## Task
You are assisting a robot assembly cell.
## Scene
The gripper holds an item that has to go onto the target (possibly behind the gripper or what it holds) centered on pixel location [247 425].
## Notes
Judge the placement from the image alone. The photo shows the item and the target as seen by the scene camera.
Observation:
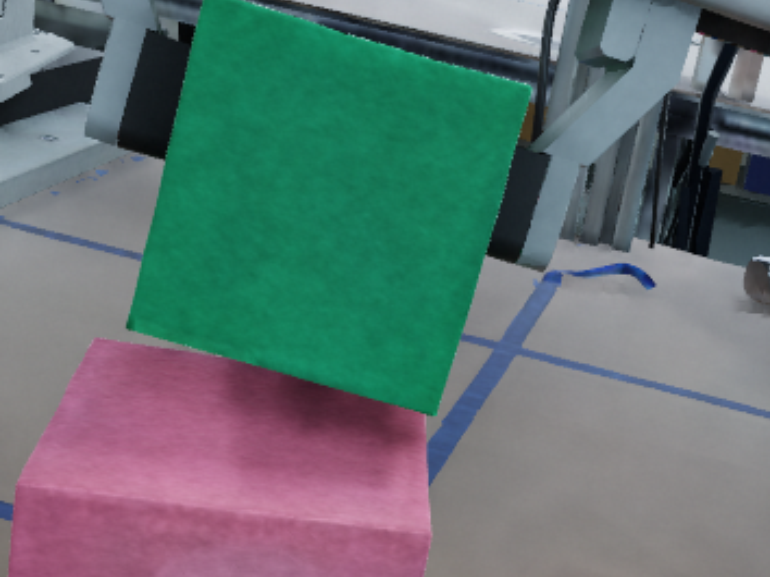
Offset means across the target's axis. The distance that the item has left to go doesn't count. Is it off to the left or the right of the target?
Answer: right
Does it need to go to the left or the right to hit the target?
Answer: left
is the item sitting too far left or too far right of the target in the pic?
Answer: too far right
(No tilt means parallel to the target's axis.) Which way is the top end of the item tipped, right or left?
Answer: It's tipped right.
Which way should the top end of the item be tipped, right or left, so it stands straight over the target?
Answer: It should be tipped left.
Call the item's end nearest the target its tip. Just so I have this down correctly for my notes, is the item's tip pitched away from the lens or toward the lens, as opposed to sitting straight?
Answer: Toward
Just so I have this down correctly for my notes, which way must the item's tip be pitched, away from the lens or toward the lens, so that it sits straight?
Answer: Away
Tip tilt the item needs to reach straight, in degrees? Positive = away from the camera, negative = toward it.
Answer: +7°
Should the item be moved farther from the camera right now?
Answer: No
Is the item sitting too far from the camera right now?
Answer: Yes
